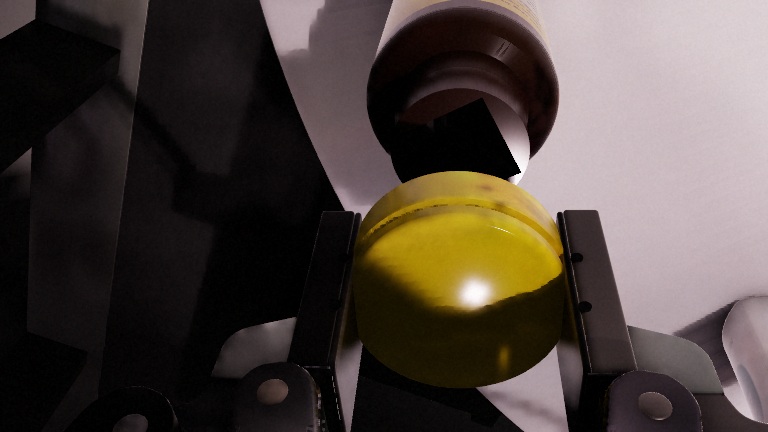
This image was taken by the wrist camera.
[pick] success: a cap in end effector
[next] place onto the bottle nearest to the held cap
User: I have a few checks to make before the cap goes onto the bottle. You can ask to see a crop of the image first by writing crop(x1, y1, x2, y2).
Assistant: crop(290, 22, 700, 432)
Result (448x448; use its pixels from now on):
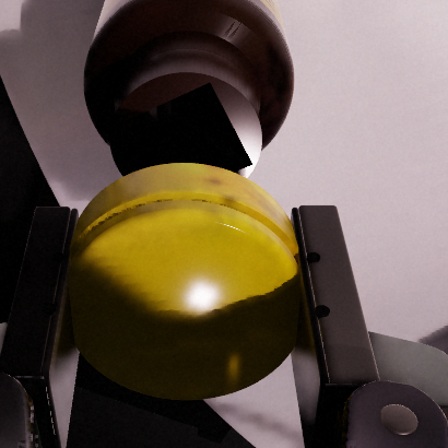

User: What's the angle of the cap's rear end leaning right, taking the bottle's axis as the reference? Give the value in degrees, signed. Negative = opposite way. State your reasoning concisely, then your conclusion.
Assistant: Leading end at [182, 263]
10 mm back along its center line: [182, 299]
If it were straight, that would be at [181, 301]
The difference has a component of 1.1 px right
At about 6.15 px/mm, that's 1.1 / 6.15 = 0.2 mm
Its rear end leans asin(0.2 / 10) = 1° that way, so its leading end points left
=> 1

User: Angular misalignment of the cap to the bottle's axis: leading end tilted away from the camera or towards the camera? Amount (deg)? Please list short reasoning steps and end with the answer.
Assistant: Leading end at [182, 263]
10 mm back along its center line: [182, 299]
If it were straight, that would be at [181, 301]
The difference has a component of 2.0 px towards the camera
At about 4.63 px/mm, that's 2.0 / 4.63 = 0.4 mm
Its rear end leans asin(0.4 / 10) = 2° that way, so its leading end points away from the camera
=> 2° away

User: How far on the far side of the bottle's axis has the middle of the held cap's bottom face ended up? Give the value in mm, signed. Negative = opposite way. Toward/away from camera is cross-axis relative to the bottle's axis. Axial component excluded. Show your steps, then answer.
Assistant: Leading end at [182, 263], bottle at [184, 142]
Gap along the axis ≈ 34.0 mm
Pushed straight on, it lands at [186, 163]
Its miss has a component of 21.3 px away from the camera
Scale that way ≈ 4.14 px/mm
Offset = 21.3 / 4.14 = 5.1 mm
=> 5.1
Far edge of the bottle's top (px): [182, 205]
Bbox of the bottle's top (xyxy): [109, 72, 261, 205]
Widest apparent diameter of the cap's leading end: 230 px
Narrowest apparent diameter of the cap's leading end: 185 px
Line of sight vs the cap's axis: 36°
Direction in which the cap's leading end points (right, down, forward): [0.09, -0.53, 0.84]
